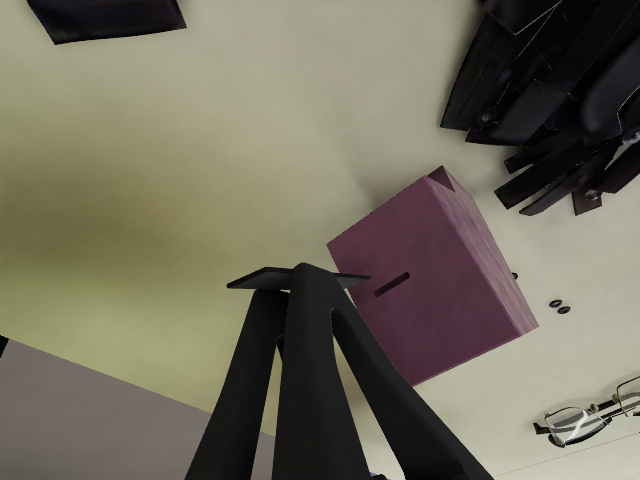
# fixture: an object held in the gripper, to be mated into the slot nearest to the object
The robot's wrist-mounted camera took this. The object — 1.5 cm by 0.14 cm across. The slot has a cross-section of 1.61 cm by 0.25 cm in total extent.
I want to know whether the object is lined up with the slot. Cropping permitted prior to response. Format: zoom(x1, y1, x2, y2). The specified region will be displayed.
zoom(280, 220, 470, 410)
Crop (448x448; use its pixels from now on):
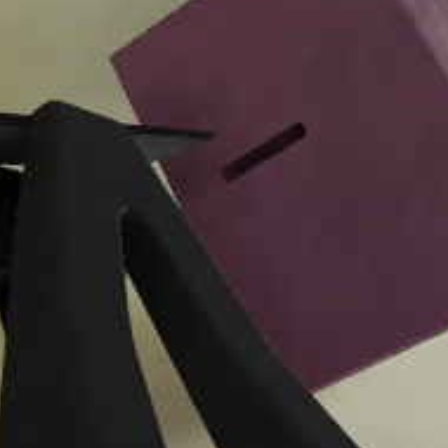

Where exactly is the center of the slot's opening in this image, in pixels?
(262, 152)

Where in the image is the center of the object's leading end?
(174, 150)

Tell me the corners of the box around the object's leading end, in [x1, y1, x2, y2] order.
[134, 130, 216, 168]

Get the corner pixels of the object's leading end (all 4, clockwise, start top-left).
(134, 160), (214, 130), (216, 139), (136, 168)

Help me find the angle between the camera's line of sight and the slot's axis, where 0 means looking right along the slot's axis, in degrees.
24°

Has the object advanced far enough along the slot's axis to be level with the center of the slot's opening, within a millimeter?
no

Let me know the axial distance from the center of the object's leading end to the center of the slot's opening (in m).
0.009 m

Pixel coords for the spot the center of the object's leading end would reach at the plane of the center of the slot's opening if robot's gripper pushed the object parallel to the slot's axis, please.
(200, 150)

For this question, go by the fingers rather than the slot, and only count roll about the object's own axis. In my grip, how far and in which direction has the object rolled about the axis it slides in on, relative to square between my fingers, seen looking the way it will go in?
6° clockwise

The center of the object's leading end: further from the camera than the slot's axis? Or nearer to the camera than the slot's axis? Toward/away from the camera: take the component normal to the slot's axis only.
further

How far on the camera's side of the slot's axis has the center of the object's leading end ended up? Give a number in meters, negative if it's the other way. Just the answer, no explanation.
-0.011

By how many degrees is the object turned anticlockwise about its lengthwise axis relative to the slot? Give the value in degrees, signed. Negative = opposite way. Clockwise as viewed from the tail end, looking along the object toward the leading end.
-11

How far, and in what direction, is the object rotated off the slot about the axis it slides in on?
11 degrees clockwise
